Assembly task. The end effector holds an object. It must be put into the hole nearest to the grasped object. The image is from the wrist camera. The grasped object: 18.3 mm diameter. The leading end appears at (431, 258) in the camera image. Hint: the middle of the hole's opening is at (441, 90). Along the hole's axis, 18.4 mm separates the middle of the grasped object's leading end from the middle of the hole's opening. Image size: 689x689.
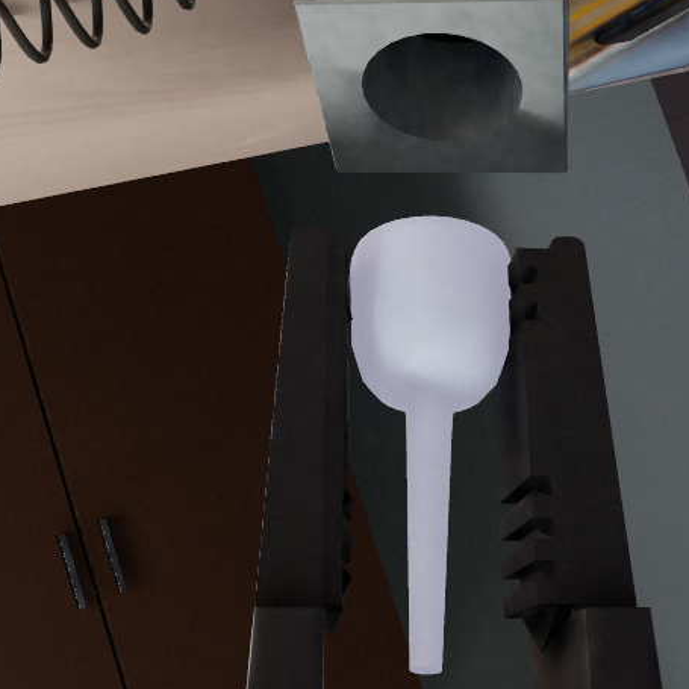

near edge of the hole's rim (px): (447, 33)
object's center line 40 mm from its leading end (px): (426, 615)
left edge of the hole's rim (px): (361, 82)
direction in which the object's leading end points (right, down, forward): [0.02, -0.82, 0.57]
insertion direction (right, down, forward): [0.09, -0.80, 0.59]
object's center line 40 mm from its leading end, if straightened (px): (398, 609)
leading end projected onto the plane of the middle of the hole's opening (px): (442, 134)
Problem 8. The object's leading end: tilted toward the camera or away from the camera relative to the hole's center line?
toward
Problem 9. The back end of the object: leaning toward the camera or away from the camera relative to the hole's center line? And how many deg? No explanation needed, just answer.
away, 2°
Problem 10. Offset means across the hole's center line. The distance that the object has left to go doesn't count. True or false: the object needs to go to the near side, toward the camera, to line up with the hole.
True
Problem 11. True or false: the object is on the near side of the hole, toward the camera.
False
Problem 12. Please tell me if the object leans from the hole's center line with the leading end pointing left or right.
left
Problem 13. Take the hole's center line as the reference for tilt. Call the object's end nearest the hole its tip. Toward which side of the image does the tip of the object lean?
Left
